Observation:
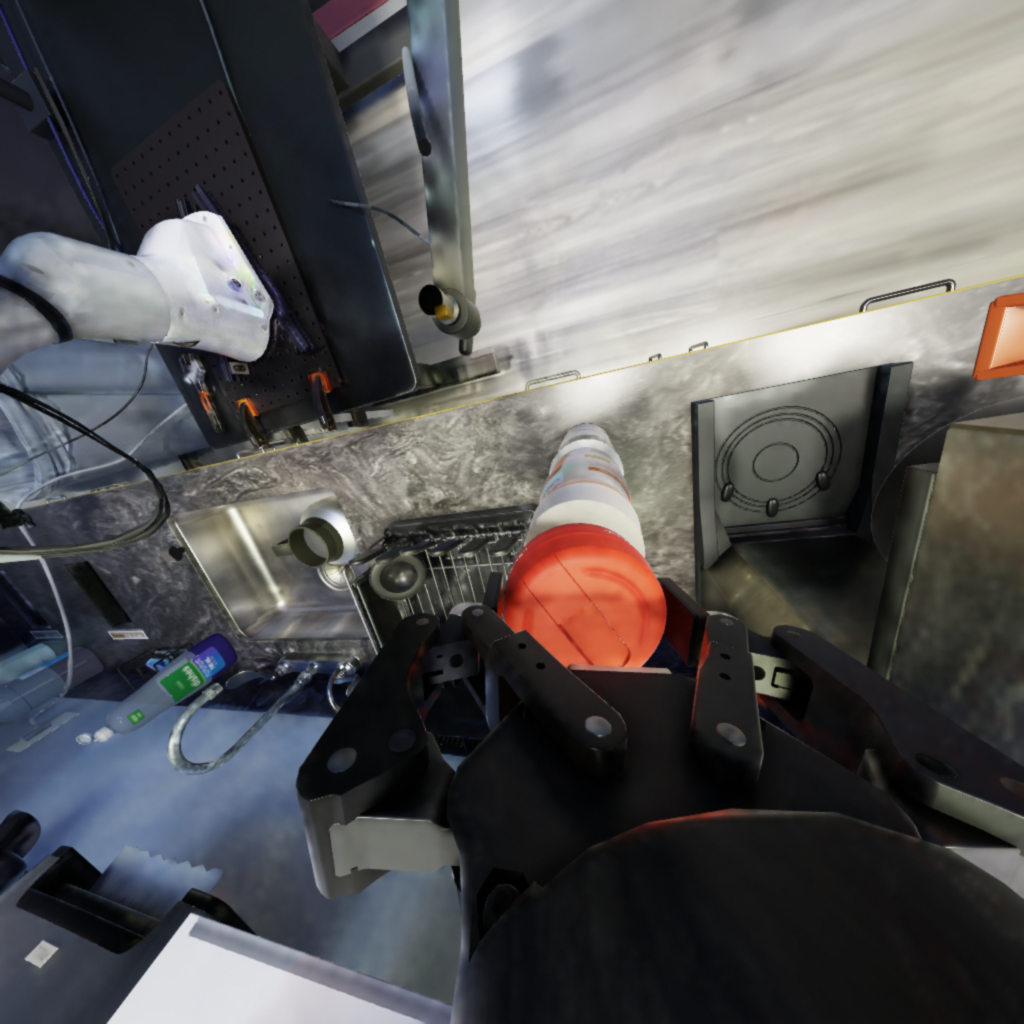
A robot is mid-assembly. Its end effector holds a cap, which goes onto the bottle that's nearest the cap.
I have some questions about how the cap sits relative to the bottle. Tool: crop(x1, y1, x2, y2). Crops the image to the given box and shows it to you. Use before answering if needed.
crop(450, 440, 700, 690)
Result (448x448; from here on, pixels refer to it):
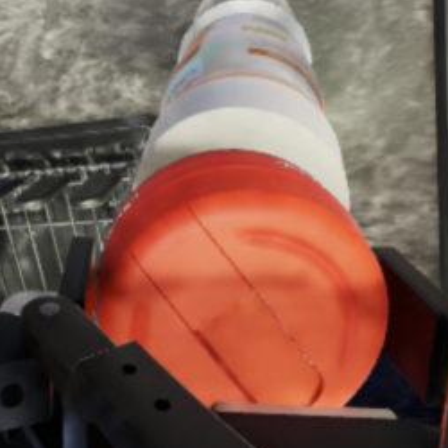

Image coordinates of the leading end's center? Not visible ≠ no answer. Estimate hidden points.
(223, 268)

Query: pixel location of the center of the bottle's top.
(234, 211)

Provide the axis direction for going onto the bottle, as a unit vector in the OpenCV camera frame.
[0.21, -0.36, 0.91]

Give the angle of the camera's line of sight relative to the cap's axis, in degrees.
31 deg

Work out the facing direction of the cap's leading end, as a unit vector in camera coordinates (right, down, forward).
[0.03, -0.28, 0.96]

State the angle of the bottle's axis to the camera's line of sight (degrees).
29 deg

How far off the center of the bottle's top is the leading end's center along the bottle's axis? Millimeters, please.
12.1 mm

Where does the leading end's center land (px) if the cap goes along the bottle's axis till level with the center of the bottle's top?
(224, 246)

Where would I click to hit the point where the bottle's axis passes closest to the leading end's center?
(234, 232)

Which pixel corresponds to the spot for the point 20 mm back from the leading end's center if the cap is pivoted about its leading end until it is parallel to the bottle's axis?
(221, 312)

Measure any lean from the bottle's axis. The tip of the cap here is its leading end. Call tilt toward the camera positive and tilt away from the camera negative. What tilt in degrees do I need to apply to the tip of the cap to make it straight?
+5°

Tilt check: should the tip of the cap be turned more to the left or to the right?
right

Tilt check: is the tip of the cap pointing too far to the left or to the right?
left

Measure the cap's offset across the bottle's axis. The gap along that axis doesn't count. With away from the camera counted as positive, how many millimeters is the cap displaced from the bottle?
12.8 mm
